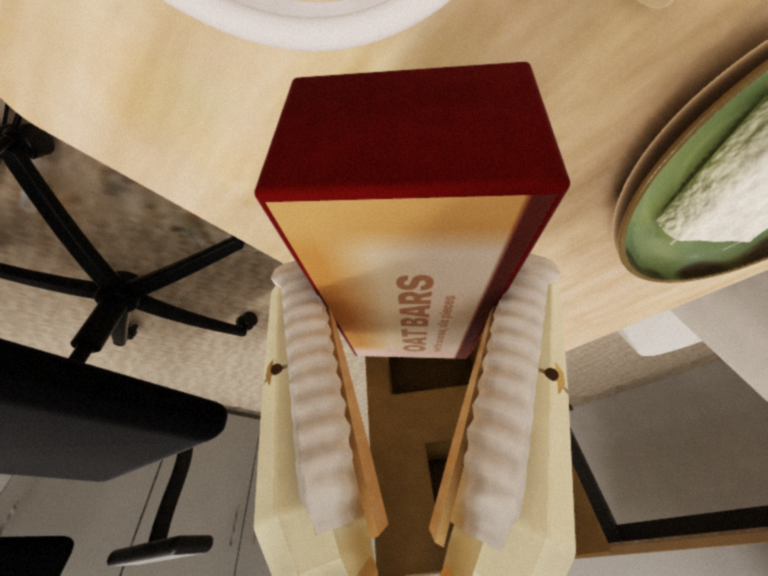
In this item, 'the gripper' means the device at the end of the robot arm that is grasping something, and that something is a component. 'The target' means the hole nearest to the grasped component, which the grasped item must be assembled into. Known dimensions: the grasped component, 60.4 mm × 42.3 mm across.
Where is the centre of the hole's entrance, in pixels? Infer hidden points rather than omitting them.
[434, 355]
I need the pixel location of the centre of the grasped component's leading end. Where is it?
[410, 321]
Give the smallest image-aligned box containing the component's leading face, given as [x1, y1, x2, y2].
[354, 288, 467, 359]
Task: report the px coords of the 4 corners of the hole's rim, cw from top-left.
[383, 332], [473, 320], [494, 381], [390, 395]
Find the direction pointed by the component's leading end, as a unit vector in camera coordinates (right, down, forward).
[0.09, 0.47, 0.88]
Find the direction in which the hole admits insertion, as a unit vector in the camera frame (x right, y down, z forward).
[0.11, 0.66, 0.74]
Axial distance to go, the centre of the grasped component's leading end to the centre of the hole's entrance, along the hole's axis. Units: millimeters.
31.9 mm
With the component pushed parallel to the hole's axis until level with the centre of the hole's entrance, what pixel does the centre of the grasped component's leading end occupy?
[412, 349]
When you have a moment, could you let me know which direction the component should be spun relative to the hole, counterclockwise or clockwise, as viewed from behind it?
Counterclockwise
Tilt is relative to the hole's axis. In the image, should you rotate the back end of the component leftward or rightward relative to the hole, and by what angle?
Leftward, 2.0°
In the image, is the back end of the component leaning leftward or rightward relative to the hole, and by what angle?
Rightward, 2.0°
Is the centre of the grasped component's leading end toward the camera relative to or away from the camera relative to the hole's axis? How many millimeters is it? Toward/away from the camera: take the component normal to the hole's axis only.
Away, 3.7 mm
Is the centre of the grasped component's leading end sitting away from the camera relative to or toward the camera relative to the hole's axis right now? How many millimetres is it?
Away, 3.7 mm
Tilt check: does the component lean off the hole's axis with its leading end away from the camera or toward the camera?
Away
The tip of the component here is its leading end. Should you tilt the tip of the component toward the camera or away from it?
toward
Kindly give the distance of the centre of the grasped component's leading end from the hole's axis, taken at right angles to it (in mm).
14.5 mm
